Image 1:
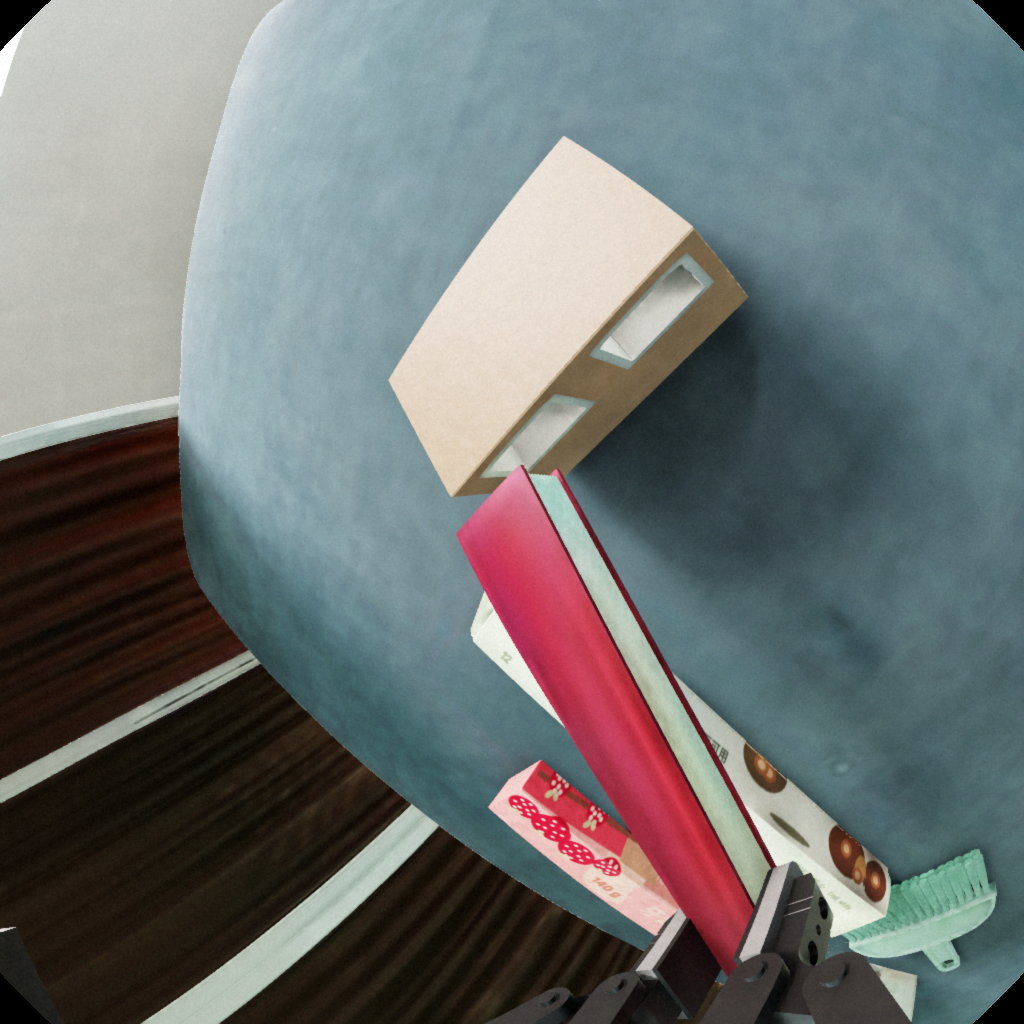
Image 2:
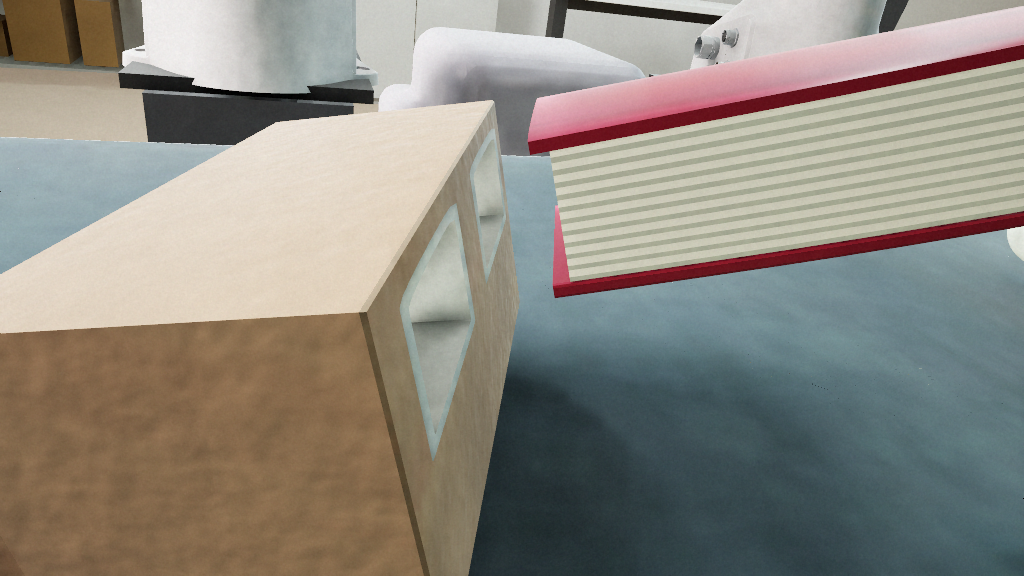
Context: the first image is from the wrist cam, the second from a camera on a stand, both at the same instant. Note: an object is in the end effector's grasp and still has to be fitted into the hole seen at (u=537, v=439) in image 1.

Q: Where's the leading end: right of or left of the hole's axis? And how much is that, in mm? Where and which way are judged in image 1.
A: 19.0 mm left
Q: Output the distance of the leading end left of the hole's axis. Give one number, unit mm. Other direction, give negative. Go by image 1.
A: 19.0
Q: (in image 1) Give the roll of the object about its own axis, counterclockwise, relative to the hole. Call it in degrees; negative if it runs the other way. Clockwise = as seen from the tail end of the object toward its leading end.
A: -3
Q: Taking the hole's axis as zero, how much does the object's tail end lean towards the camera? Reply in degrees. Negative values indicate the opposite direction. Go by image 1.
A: 5
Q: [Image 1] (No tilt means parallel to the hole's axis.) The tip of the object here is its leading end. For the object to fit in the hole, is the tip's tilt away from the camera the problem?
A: Yes
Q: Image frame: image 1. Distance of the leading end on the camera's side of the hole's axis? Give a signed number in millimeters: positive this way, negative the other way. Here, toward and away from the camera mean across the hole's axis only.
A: 14.5
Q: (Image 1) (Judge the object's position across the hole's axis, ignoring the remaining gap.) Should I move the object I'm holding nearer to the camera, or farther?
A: I should move it farther.
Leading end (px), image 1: (506, 501)
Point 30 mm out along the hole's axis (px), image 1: (584, 510)
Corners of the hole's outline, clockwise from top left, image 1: (549, 401), (587, 407), (527, 470), (487, 471)
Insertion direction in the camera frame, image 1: [-0.49, -0.81, 0.33]
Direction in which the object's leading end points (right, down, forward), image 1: [-0.47, -0.79, 0.40]
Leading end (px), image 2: (543, 184)
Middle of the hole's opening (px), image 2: (445, 313)
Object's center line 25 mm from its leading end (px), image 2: (737, 152)
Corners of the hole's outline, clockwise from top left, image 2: (453, 212), (471, 320), (435, 436), (407, 303)
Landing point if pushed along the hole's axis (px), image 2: (407, 195)
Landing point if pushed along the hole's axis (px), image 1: (477, 454)
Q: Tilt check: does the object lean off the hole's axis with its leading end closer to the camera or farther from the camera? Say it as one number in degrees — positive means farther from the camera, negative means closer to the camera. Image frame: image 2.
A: -1
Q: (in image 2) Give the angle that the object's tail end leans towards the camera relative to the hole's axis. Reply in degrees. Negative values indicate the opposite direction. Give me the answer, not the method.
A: -1
